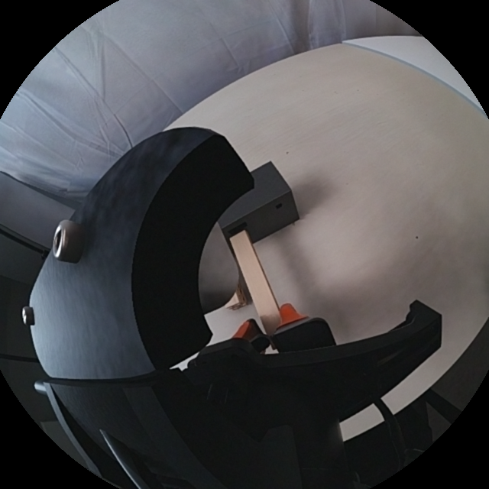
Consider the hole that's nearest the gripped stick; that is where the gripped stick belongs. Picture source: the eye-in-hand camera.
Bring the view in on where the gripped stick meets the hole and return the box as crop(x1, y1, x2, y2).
crop(180, 200, 290, 310)
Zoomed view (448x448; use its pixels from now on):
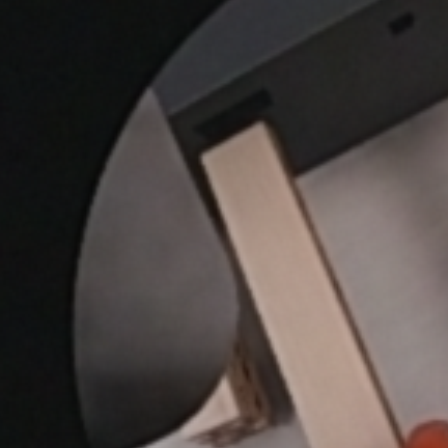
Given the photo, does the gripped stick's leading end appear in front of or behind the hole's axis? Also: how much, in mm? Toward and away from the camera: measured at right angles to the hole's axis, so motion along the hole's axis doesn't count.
behind, 6.5 mm
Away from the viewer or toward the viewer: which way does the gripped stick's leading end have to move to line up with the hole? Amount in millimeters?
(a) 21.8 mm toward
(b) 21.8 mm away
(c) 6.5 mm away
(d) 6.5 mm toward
d
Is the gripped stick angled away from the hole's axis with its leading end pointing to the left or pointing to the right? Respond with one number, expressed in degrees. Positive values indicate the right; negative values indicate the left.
0
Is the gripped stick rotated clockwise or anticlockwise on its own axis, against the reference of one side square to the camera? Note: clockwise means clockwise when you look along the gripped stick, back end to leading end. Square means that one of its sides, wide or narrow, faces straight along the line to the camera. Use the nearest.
anticlockwise
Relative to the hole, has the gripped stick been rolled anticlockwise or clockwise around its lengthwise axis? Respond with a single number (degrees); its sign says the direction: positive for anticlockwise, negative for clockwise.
1
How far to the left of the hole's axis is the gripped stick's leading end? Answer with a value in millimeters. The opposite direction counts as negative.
1.9
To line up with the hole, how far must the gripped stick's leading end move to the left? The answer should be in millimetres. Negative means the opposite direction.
-1.9
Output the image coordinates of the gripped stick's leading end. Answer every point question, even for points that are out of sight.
(236, 141)
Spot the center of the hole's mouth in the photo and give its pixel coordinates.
(235, 115)
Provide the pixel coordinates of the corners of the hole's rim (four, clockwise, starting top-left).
(191, 128), (264, 87), (278, 102), (207, 141)
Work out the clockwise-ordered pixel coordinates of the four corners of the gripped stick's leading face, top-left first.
(199, 154), (262, 119), (273, 128), (211, 162)
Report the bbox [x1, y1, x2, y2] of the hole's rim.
[191, 87, 278, 141]
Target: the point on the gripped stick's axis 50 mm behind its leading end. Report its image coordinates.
(315, 338)
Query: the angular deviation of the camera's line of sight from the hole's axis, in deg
59°
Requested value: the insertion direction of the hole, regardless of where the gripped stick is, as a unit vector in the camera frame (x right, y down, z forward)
[-0.34, -0.83, 0.44]
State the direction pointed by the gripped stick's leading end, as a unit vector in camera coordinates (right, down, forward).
[-0.34, -0.84, 0.43]
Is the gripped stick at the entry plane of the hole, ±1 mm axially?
no
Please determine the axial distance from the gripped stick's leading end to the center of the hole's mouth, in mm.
2.8 mm
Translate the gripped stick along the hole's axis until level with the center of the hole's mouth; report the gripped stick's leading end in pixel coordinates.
(232, 131)
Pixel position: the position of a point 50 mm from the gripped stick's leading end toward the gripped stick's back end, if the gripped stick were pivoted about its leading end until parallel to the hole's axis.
(314, 338)
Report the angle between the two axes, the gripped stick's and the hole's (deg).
1°
